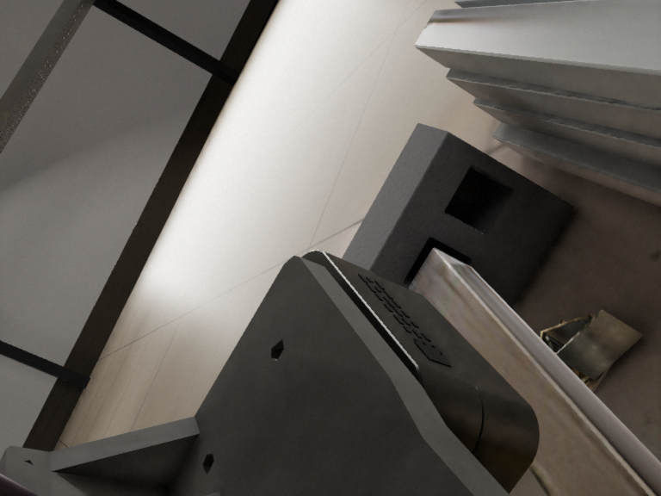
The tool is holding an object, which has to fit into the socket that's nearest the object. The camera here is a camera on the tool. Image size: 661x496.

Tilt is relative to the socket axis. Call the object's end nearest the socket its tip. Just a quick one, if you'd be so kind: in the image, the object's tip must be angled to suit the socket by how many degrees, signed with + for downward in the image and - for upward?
+3°
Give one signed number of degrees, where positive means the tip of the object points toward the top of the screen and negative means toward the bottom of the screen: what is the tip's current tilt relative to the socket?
3
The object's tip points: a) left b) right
b
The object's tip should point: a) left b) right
a
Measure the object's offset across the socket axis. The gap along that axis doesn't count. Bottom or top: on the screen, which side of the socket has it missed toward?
bottom
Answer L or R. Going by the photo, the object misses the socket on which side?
L
